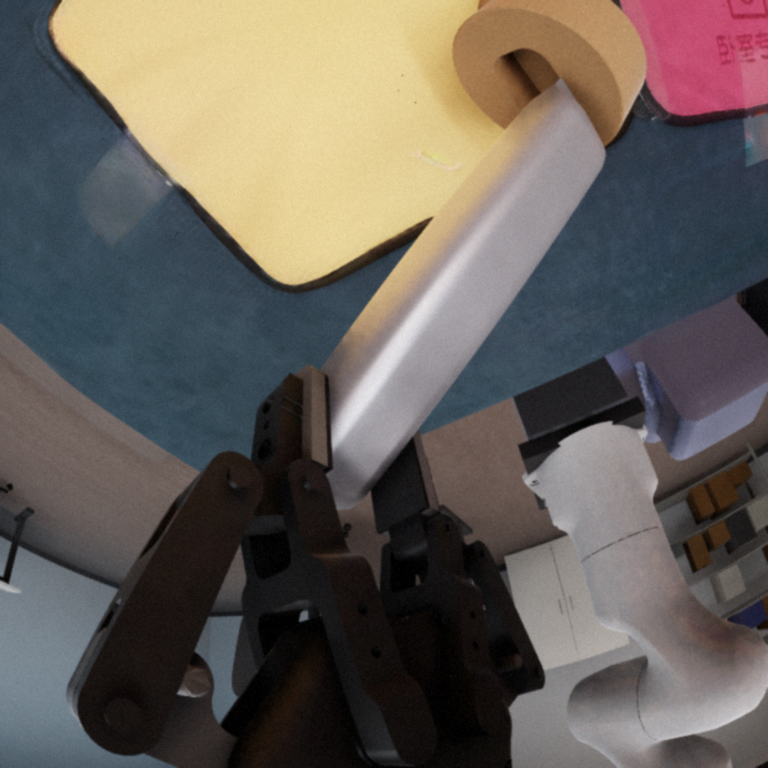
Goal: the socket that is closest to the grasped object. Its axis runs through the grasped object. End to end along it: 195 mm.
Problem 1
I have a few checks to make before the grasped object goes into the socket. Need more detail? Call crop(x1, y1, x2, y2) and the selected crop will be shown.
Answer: crop(320, 0, 740, 420)
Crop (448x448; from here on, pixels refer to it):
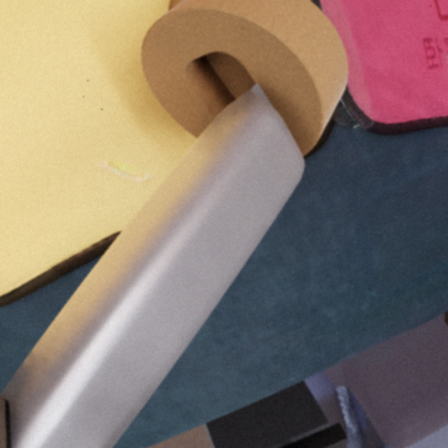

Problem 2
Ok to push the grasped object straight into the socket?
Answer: Not yet. Tilt the grasped object's back end 3° closer to the camera, pivoting on its leading end. Shift the grasped object 22.7 mm left and 8.4 mm farther from the camera. Then guide it straight in.
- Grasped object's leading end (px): [280, 119]
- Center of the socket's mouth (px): [227, 92]
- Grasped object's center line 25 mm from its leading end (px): [253, 155]
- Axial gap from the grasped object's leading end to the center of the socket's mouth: 3.3 mm
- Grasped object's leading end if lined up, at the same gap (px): [224, 96]
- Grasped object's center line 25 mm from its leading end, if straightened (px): [256, 155]
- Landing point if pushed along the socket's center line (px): [282, 114]
